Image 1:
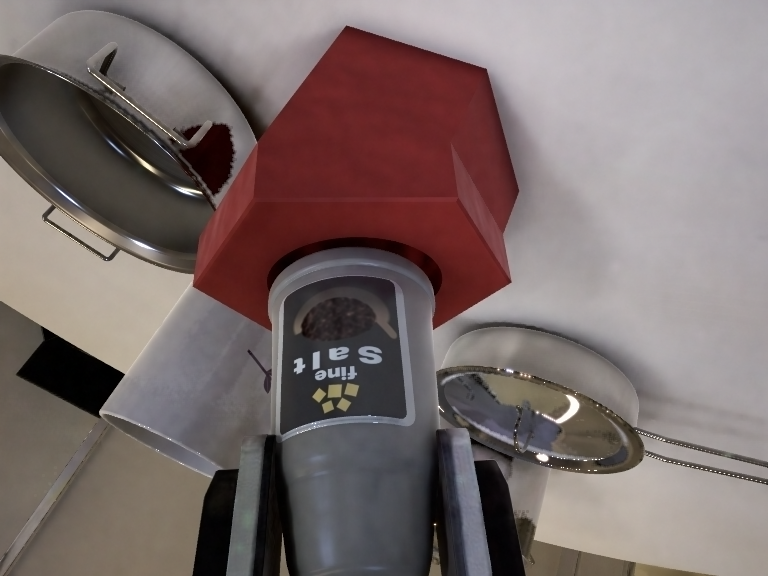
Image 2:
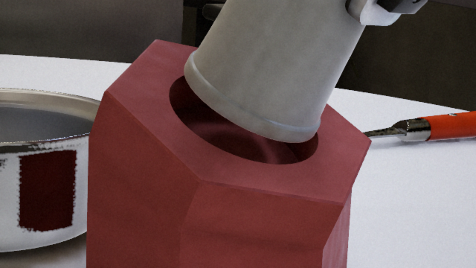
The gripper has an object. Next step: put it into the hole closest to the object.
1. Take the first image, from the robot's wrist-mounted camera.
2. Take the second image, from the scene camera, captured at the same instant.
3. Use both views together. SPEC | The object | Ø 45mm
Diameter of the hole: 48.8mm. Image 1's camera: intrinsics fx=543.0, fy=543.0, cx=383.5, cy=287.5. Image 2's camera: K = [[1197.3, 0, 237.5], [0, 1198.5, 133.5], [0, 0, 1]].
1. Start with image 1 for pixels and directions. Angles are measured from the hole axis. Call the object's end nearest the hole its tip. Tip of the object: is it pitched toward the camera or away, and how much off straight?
Away, 9°
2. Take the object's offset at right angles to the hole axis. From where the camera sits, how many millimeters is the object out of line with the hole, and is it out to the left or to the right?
1.0 mm, to the left
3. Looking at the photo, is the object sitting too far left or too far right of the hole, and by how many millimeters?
Too far left, 1.0 mm
